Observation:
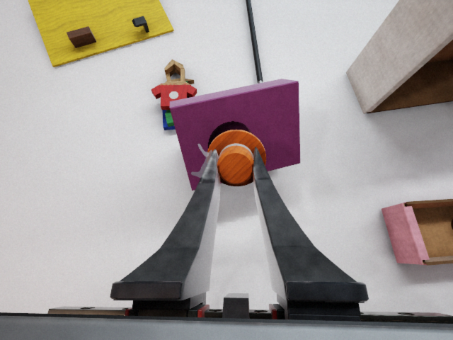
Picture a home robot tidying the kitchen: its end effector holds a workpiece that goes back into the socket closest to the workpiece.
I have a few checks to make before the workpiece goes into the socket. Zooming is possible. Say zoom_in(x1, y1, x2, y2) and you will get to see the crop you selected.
zoom_in(170, 60, 290, 180)
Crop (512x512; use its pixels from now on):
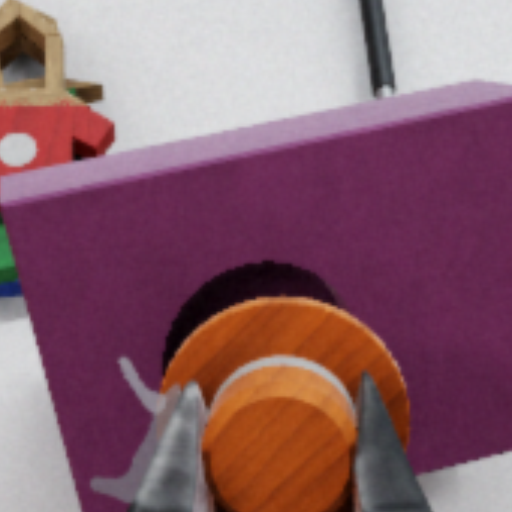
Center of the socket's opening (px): (262, 363)
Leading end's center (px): (282, 419)
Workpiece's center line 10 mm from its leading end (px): (281, 445)
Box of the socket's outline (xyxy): [162, 261, 358, 456]
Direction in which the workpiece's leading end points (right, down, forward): [0.06, -0.40, 0.92]
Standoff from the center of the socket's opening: 39 mm
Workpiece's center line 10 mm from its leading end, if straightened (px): (301, 446)
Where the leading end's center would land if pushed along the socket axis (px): (228, 340)
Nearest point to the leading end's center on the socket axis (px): (323, 445)

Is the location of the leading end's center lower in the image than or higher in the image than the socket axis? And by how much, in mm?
5 mm higher

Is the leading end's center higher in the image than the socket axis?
Yes

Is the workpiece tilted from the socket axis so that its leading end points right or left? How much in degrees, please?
16° right

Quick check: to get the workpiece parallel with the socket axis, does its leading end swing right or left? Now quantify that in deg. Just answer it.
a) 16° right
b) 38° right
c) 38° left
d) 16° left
d

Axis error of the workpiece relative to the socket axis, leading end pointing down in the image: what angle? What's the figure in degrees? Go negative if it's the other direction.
1
